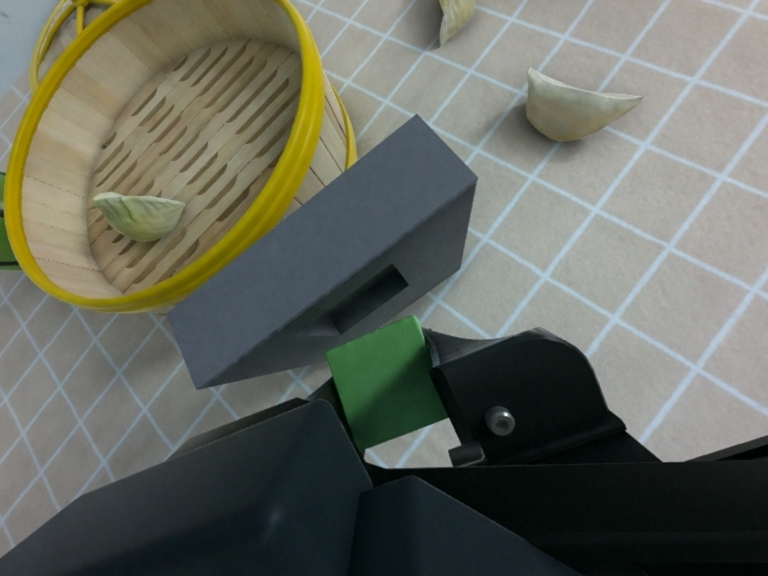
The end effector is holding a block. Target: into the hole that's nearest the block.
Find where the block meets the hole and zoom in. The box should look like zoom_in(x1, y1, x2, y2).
zoom_in(220, 190, 490, 460)
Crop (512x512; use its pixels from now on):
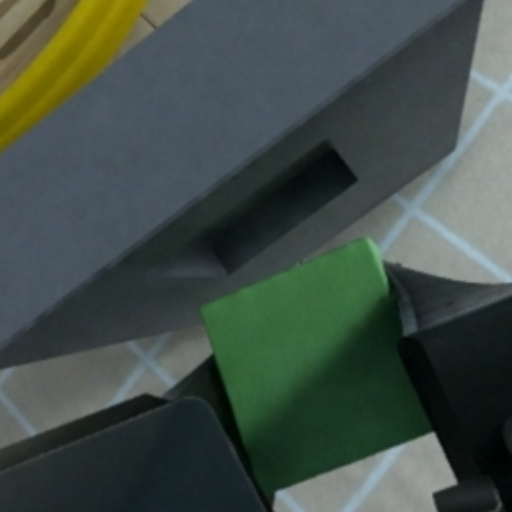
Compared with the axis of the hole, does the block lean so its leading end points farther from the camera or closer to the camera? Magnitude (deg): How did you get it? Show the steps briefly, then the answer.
If it were straight, the block would be seen about 81° from end-on
It's seen about 86° from end-on
Its tail end leans 86 - 81 = 5° farther from the camera, so its leading end points closer to the camera
Answer: closer, 5°
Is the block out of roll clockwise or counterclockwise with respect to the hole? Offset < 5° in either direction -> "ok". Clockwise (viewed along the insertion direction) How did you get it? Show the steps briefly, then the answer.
Across its leading end, its midline runs from (226, 301) to (372, 240)
Matched to the hole, that would run from (227, 301) to (372, 239)
So it's rolled about 2° clockwise
Answer: ok
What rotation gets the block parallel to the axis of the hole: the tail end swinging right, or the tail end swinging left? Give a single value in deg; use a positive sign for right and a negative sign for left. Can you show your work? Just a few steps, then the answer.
Leading end at (298, 271)
30 mm back along its center line: (352, 411)
If it were straight, that would be at (380, 398)
The difference has a component of 30.8 px left
At about 5.06 px/mm, that's 30.8 / 5.06 = 6.1 mm
Its tail end leans asin(6.1 / 30) = 12° that way, so its leading end points right
Answer: 12
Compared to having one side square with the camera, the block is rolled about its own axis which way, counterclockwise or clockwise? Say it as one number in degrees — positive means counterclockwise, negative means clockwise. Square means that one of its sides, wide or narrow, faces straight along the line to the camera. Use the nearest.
11
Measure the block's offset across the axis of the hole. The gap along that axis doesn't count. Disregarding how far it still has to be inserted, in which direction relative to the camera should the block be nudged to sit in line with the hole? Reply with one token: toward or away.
toward
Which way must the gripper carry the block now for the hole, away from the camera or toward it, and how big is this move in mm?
Toward the camera, 9.0 mm.
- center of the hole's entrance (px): (267, 221)
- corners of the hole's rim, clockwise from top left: (138, 277), (326, 138), (359, 180), (227, 276)
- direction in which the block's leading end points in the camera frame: [-0.37, -0.90, 0.22]
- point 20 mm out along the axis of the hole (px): (321, 305)
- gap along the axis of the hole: 10.7 mm
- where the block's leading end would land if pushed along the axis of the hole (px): (271, 230)
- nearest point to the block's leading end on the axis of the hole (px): (295, 264)
